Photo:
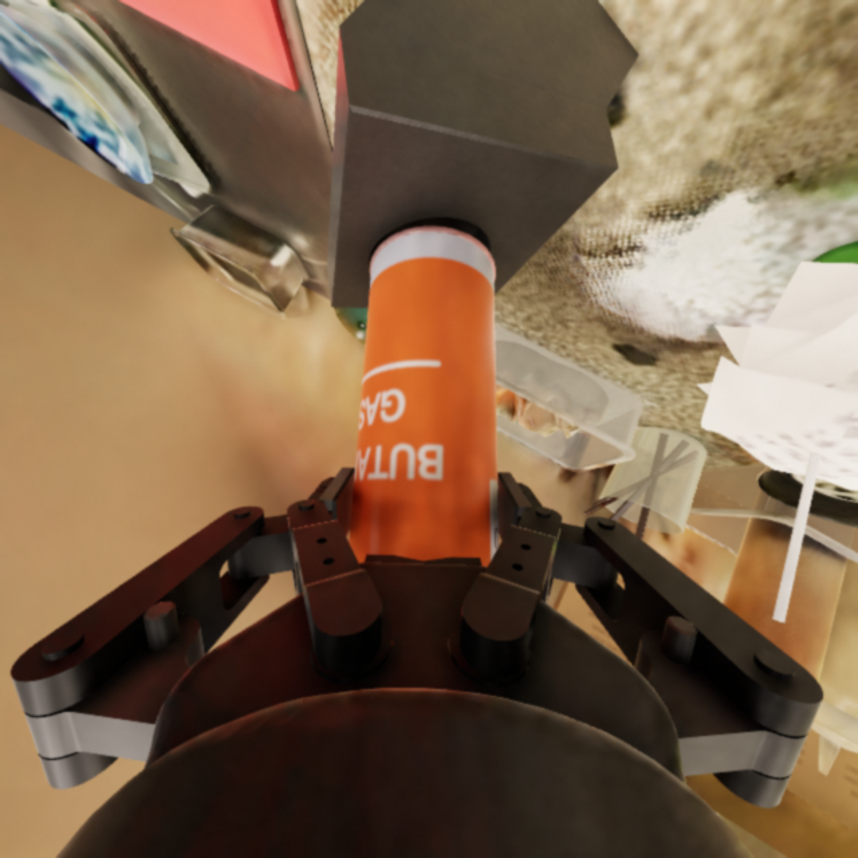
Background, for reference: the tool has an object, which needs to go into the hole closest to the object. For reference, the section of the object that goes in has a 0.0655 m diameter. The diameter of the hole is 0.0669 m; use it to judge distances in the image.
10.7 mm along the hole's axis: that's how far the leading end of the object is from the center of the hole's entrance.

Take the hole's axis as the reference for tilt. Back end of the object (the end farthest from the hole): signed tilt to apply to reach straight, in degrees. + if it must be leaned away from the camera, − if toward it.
9°
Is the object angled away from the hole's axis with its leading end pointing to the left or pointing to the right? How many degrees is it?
9 degrees right
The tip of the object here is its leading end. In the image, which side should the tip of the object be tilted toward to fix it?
Left
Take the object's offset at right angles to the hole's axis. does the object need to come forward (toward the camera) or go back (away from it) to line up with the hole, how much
back, 5.1 mm
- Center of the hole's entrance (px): (429, 263)
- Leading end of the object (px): (432, 276)
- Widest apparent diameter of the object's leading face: 125 px
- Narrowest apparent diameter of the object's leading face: 88 px
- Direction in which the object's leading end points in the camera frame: [0.03, -0.97, 0.24]
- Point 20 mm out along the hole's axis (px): (434, 297)
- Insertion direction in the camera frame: [-0.13, -0.99, 0.10]
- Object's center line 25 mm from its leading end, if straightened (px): (439, 320)
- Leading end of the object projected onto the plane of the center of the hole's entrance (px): (429, 257)
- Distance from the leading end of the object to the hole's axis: 5.1 mm
